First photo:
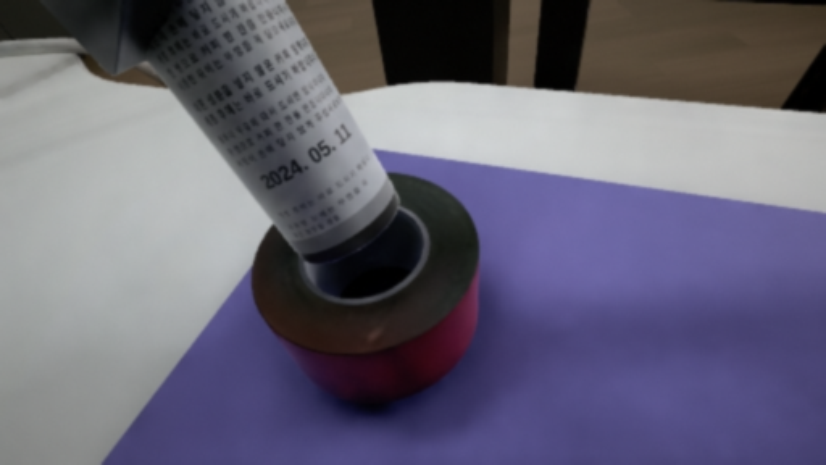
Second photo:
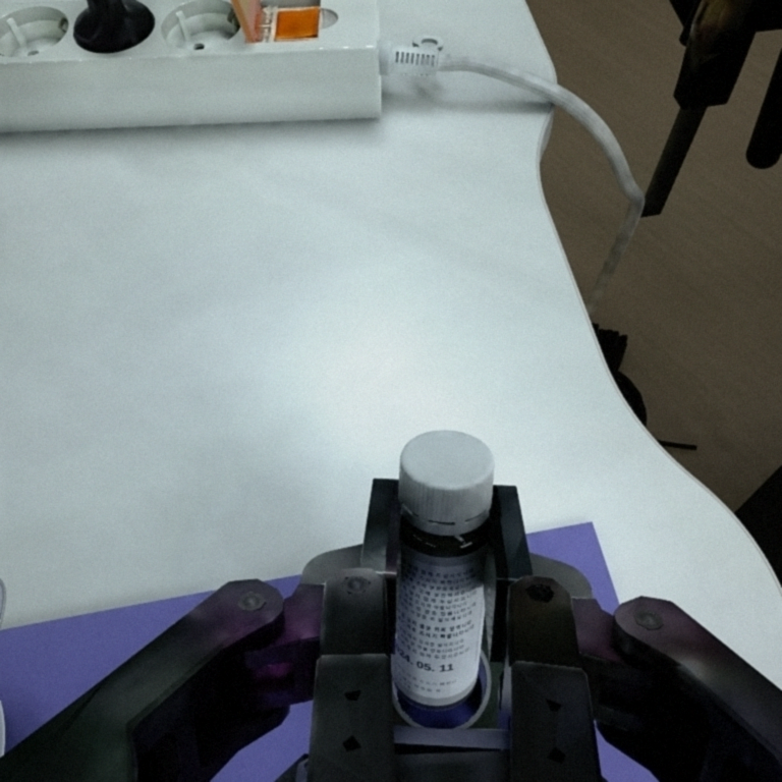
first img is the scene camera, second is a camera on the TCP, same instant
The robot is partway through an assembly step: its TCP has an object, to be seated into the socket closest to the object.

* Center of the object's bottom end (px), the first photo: (352, 229)
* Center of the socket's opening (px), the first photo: (363, 247)
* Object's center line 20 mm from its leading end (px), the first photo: (297, 147)
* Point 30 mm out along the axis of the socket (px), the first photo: (327, 137)
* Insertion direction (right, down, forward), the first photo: [0.12, 0.67, 0.74]
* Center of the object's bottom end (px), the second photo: (433, 675)
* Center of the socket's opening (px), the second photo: (439, 678)
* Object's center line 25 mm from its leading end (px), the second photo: (437, 615)
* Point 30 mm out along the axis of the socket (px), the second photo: (440, 658)
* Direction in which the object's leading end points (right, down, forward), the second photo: [-0.01, 0.83, 0.56]
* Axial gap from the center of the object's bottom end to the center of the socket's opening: 8 mm
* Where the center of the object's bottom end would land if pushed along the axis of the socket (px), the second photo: (433, 680)
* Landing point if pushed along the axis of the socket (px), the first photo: (360, 253)
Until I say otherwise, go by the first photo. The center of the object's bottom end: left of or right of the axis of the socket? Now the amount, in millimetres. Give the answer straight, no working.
1 mm left
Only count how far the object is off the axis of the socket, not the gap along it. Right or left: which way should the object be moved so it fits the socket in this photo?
right
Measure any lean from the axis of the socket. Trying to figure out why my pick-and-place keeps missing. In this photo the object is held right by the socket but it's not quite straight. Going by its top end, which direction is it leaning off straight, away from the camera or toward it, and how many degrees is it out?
Away from the camera, 22°
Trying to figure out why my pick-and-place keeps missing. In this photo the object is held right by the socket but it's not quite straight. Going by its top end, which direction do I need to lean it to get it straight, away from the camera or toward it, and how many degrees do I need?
Toward the camera, 22°
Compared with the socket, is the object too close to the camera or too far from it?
Too close
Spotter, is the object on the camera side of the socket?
Yes
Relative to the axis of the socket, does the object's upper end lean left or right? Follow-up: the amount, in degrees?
15 deg left
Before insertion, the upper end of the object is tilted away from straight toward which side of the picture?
Left
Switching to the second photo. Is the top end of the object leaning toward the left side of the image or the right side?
Right side
